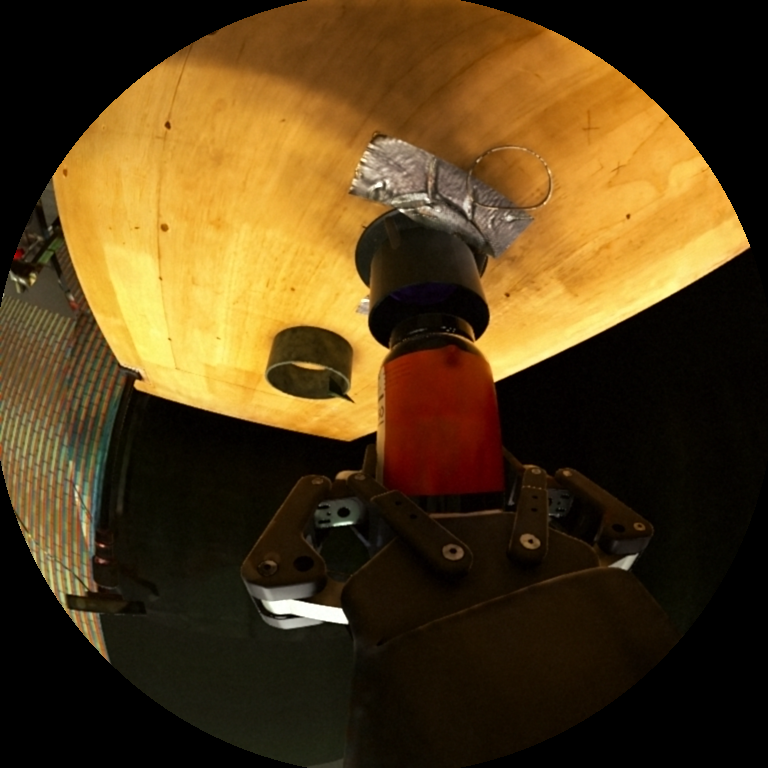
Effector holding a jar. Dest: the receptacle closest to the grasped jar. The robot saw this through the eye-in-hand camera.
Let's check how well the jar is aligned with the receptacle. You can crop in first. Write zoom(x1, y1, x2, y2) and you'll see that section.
zoom(260, 210, 630, 580)
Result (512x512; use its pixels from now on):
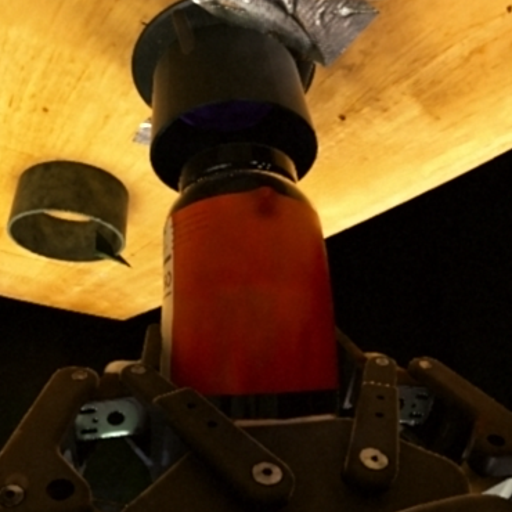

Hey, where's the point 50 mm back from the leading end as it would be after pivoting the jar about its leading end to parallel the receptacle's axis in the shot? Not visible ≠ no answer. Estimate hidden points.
(245, 276)

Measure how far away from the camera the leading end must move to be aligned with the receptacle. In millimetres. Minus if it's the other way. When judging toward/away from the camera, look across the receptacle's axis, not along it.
-10

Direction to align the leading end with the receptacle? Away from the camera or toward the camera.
Toward

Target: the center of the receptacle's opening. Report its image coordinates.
(234, 160)

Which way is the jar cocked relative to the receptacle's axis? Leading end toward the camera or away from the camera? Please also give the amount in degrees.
Toward, 0.9°

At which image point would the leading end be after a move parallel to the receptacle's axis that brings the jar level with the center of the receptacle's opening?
(237, 172)

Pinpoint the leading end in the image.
(237, 178)

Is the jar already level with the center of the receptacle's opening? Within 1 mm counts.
No

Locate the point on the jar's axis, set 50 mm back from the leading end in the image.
(244, 277)

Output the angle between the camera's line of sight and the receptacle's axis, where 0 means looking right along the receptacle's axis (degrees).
52.6°

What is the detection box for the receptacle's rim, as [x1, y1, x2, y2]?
[153, 101, 314, 202]

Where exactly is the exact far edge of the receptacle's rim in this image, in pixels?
(238, 202)
